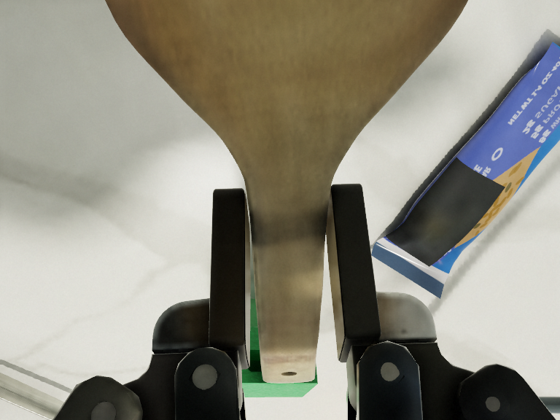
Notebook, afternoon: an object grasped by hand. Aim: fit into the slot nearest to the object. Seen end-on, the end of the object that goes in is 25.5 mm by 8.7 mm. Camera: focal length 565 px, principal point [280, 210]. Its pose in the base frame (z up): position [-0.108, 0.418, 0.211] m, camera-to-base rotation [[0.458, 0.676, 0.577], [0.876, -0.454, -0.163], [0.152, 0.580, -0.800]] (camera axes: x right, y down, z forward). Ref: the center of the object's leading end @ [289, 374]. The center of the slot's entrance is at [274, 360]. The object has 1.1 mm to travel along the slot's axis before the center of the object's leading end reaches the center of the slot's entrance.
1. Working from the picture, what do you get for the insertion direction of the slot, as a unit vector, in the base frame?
[0.71, -0.58, -0.40]
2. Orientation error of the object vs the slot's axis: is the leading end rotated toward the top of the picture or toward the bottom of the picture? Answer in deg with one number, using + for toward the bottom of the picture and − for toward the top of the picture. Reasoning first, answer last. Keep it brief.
Leading end at [289, 374]
50 mm back along its center line: [289, 344]
If it were straight, that would be at [320, 342]
The difference has a component of 3.0 px toward the bottom of the picture
At about 2.34 px/mm, that's 3.0 / 2.34 = 1.3 mm
Its rear end leans asin(1.3 / 50) = 1° that way, so its leading end points toward the top of the picture
Final answer: -1
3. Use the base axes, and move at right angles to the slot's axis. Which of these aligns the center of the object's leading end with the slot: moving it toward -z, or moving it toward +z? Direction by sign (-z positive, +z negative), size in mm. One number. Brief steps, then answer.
Move to the right ≈ -7.3 mm, along [0.65, 0.76, 0.06]
Move toward the bottom of the picture ≈ -6.7 mm, along [0.27, -0.30, 0.92]
z: -7.3 × 0.06 + -6.7 × 0.92 = -6.6 mm
Final answer: +6.6
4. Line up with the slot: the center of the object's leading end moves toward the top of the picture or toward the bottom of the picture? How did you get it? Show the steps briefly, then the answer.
Leading end at [289, 374], slot at [274, 360]
Gap along the axis ≈ 1.1 mm
Pushed straight in, it lands at [288, 375]
Its miss has a component of 13.6 px toward the bottom of the picture
Scale that way ≈ 2.01 px/mm
Offset = 13.6 / 2.01 = 6.8 mm
Final answer: Up
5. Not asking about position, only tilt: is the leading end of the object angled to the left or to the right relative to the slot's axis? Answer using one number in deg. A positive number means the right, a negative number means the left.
+15
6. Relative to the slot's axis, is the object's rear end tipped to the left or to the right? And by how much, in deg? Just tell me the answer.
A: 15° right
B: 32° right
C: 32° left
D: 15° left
D
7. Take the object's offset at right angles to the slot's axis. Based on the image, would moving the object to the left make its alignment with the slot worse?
No
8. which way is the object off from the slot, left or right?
right
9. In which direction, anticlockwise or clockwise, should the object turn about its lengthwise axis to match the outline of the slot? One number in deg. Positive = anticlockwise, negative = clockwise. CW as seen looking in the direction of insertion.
+2
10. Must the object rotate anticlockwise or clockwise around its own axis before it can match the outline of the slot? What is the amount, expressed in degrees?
2° anticlockwise
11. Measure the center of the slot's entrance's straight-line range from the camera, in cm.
29.1 cm
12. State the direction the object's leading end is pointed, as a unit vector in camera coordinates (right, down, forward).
[0.02, 0.51, 0.86]
